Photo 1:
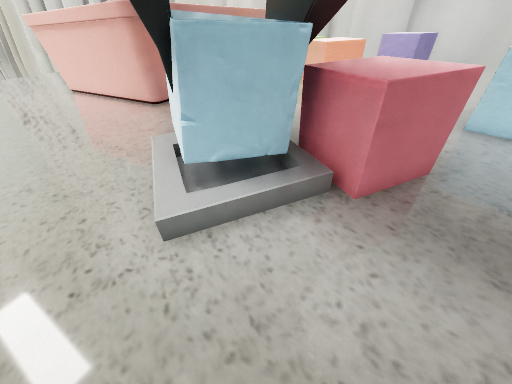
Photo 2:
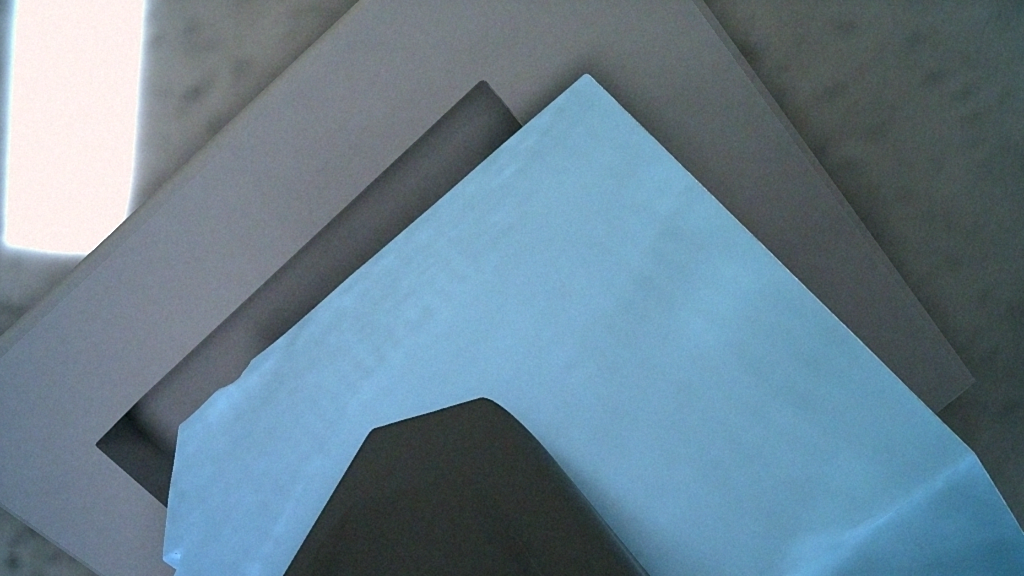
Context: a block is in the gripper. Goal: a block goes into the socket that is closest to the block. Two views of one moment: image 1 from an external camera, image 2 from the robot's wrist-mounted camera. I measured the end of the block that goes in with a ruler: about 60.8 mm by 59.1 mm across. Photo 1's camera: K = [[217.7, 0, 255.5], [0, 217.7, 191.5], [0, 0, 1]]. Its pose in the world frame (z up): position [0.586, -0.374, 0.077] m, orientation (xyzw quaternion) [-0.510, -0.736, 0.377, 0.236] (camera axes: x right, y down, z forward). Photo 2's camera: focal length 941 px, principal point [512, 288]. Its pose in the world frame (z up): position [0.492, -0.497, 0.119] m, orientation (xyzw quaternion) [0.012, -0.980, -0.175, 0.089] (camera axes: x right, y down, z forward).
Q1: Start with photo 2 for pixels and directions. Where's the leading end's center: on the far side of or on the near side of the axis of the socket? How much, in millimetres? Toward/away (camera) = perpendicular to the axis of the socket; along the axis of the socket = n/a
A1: Near side, 3.8 mm
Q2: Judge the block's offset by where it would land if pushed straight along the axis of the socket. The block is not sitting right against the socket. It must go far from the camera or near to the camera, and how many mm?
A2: Far from the camera, by 3.8 mm.
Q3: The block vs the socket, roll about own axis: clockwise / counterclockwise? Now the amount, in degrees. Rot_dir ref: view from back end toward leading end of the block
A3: Clockwise, 1 degree
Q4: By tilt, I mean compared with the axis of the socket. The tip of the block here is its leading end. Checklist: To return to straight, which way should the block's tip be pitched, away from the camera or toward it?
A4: The tip should be pitched 7° away from the camera.
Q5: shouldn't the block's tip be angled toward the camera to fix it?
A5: no
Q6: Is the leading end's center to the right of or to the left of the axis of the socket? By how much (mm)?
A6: Right, 9.5 mm
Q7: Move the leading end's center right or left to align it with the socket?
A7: Left
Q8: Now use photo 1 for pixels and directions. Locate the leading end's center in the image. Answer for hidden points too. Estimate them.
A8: [225, 136]
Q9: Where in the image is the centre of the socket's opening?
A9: [230, 153]
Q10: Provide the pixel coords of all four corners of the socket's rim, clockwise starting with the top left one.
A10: [172, 144], [258, 128], [301, 165], [184, 195]
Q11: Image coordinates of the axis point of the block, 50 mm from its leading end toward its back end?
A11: [225, 44]
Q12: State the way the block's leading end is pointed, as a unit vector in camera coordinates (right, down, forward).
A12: [-0.09, 0.78, 0.62]
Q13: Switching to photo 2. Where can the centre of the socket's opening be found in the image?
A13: [463, 443]
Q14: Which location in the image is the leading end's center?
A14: [538, 422]
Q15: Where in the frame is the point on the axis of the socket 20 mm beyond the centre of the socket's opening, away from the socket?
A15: [486, 535]
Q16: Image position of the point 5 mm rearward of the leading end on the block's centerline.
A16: [547, 447]
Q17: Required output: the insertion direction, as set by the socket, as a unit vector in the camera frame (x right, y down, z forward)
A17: [-0.17, -0.35, 0.92]
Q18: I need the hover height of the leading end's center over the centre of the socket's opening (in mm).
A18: 7.5 mm
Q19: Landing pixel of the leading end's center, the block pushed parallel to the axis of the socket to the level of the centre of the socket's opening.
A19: [527, 394]
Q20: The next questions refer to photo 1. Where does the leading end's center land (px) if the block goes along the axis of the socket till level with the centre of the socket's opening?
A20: [226, 147]
